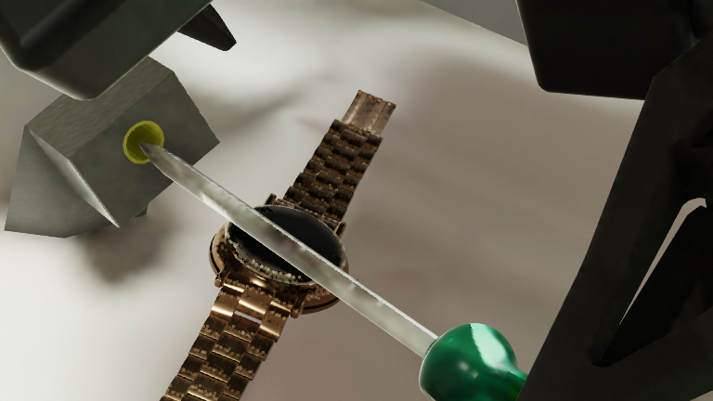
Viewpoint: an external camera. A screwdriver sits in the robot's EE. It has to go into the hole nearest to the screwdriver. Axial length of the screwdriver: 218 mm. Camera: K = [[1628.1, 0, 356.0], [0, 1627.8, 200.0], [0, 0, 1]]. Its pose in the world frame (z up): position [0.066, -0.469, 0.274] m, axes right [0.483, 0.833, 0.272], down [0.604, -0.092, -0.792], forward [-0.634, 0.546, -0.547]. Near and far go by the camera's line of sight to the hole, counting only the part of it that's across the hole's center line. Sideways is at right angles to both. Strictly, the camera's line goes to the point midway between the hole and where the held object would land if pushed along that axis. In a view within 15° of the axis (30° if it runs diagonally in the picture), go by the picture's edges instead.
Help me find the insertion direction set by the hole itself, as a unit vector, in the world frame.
[-0.95, 0.00, -0.30]
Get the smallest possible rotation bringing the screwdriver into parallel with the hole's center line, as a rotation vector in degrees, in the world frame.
[1, -3, -5]
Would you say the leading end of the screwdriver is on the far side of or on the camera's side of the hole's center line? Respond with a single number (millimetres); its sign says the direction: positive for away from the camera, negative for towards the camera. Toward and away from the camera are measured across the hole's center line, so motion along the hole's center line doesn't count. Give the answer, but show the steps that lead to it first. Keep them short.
Leading end at [139, 143], hole at [143, 142]
Gap along the axis ≈ 1.9 mm
Pushed straight in, it lands at [135, 140]
Its miss has a component of 7.3 px towards the camera
Scale that way ≈ 3.38 px/mm
Offset = 7.3 / 3.38 = 2.2 mm
Answer: -2.2
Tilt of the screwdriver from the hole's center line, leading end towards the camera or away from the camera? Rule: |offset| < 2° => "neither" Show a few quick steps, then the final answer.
If it were straight, the screwdriver would be seen about 32° from end-on
It's seen about 38° from end-on
Its rear end leans 38 - 32 = 6° away from the camera, so its leading end points towards the camera
Answer: Towards
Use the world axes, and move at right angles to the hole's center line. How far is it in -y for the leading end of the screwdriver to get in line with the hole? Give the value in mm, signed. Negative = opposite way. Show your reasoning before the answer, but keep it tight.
Move down in the image ≈ -0.8 mm, along [0.24, -0.58, -0.78]
Move away from the camera ≈ 2.2 mm, along [0.17, 0.81, -0.56]
y: -0.8 × -0.58 + 2.2 × 0.81 = 2.2 mm
Answer: -2.2
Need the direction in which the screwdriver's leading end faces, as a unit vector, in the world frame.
[-0.97, -0.09, -0.24]
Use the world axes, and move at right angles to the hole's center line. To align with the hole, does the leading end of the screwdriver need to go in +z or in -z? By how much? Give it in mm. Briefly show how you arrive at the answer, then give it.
Move down in the image ≈ -0.8 mm, along [0.24, -0.58, -0.78]
Move away from the camera ≈ 2.2 mm, along [0.17, 0.81, -0.56]
z: -0.8 × -0.78 + 2.2 × -0.56 = -0.6 mm
Answer: -z, 0.6 mm
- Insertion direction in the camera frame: [-0.54, -0.34, 0.77]
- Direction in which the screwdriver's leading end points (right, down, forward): [-0.60, -0.38, 0.70]
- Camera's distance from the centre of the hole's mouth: 41.5 cm
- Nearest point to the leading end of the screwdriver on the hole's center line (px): [147, 144]
